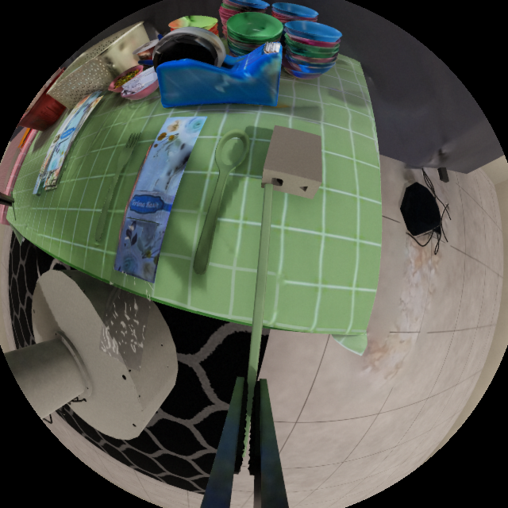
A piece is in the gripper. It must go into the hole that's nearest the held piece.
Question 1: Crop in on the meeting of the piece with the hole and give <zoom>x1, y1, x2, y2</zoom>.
<zoom>220, 150, 320, 250</zoom>
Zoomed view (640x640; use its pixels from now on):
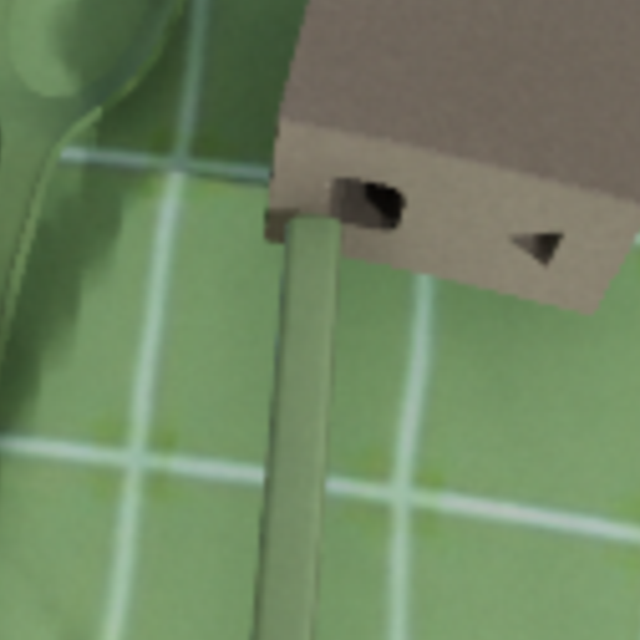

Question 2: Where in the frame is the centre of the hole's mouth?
[363, 204]

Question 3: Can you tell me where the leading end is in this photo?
[314, 227]

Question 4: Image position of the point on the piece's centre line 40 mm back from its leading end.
[293, 516]

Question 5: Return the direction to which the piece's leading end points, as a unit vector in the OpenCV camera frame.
[0.10, -0.93, 0.36]

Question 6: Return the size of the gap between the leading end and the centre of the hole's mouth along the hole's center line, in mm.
1.7 mm

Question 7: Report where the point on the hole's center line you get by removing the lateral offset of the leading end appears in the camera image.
[361, 215]

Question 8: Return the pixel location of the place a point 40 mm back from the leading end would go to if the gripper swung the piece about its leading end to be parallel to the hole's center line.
[250, 522]

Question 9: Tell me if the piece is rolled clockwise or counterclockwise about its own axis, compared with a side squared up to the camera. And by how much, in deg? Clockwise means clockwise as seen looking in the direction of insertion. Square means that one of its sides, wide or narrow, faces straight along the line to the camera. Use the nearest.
Can't tell exactly from this view: somewhere between 7° clockwise and 26° counterclockwise. I'd look again from closer, or from another side.

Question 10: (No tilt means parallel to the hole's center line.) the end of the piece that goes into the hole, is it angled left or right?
left

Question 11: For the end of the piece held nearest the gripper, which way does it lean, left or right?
right

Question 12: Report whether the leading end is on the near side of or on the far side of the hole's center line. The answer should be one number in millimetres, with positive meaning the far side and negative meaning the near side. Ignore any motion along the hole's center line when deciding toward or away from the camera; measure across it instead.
4.2

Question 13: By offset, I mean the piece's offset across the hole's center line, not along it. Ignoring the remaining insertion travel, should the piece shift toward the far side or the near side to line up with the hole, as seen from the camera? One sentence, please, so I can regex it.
It should shift toward the near side.

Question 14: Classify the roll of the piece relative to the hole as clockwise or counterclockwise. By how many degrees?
Unclear from this view: somewhere between 10° clockwise and 23° counterclockwise. I'd look again from closer, or from another side.

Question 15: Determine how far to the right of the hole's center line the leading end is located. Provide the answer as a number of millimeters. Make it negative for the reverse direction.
-5.1

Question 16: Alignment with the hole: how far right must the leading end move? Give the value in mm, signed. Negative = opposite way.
5.1

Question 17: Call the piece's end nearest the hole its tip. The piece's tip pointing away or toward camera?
away

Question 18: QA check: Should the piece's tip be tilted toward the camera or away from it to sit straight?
The tip should be tilted 4° toward the camera.
